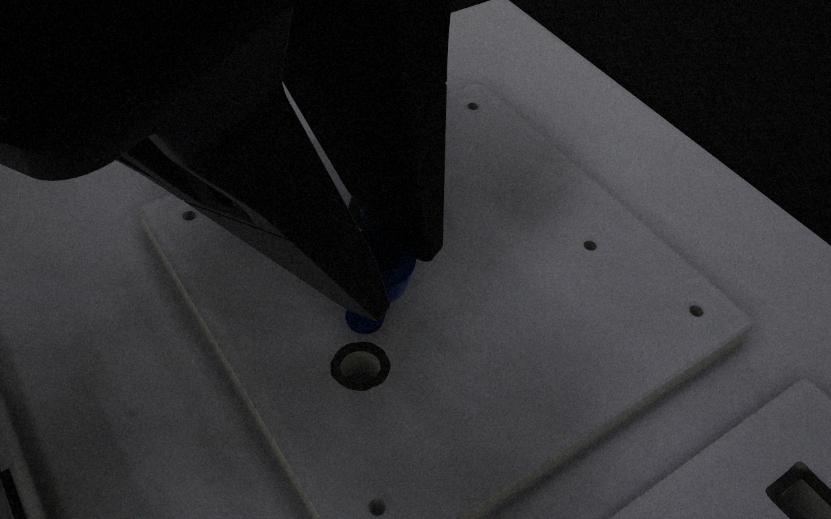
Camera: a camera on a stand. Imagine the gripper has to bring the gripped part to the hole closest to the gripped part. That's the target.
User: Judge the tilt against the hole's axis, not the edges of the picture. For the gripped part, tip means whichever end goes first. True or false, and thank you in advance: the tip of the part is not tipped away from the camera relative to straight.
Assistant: False
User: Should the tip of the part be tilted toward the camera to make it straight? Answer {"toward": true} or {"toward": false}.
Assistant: {"toward": true}
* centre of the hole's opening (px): (360, 365)
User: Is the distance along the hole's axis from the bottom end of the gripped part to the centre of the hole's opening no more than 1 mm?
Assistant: no
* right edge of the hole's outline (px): (380, 365)
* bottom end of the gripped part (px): (364, 317)
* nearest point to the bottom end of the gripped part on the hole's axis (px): (360, 342)
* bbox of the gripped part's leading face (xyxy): [345, 300, 383, 335]
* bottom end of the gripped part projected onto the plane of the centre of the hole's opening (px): (364, 341)
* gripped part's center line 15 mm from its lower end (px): (373, 286)
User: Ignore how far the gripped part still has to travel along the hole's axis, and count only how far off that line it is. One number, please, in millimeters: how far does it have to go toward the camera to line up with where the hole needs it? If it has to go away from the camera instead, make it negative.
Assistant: +6.5 mm
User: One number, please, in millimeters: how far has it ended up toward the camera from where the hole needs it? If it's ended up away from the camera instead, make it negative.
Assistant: -6.5 mm
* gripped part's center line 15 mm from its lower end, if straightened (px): (365, 273)
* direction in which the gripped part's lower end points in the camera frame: [-0.17, 0.48, 0.86]
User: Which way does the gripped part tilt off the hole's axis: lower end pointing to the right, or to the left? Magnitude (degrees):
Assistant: 6° left
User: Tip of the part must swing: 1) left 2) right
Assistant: 2
